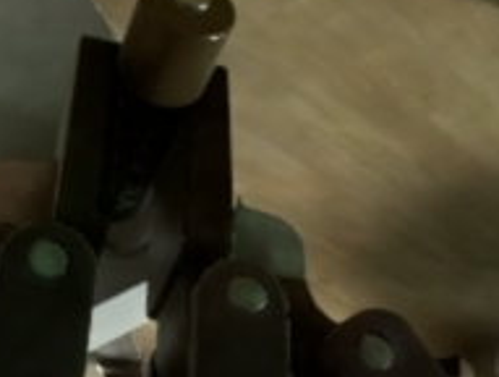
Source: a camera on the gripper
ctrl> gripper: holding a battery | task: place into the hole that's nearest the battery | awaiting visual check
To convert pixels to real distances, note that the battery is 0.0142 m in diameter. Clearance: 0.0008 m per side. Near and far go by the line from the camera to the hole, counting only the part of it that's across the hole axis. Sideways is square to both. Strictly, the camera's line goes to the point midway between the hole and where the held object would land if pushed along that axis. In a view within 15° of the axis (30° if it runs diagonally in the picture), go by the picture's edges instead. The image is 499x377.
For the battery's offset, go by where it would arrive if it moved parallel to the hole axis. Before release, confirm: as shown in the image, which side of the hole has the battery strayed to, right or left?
Left
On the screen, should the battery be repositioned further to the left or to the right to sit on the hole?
It should be repositioned further to the right.
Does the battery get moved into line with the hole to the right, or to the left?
right
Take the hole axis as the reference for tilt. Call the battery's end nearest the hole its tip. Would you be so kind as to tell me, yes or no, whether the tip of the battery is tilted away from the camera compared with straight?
No
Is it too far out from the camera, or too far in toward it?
Too far out from the camera, 1.8 mm.
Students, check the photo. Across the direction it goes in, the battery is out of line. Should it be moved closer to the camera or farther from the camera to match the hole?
Closer
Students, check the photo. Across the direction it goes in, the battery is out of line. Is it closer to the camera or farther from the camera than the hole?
Farther
